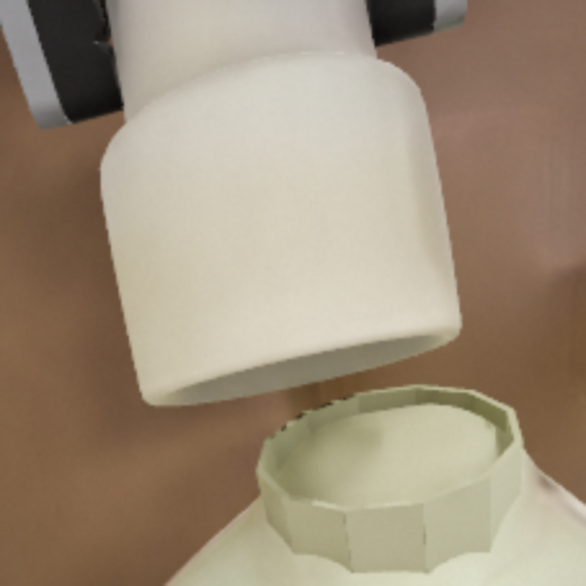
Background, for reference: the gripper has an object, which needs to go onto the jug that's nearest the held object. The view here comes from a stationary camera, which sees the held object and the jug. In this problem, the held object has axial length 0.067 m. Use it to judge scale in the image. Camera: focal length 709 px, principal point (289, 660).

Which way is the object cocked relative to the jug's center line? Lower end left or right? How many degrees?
Right, 2°
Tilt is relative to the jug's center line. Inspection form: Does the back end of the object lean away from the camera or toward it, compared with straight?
The back end leans 24° away from the camera.
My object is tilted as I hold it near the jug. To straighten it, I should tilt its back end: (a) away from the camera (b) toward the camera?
b
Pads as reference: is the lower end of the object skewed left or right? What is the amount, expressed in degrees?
0°
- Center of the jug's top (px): (384, 440)
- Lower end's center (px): (300, 374)
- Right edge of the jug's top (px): (520, 417)
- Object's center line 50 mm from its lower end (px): (242, 49)
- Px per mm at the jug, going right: 5.2
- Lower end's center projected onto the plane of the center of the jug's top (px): (314, 453)
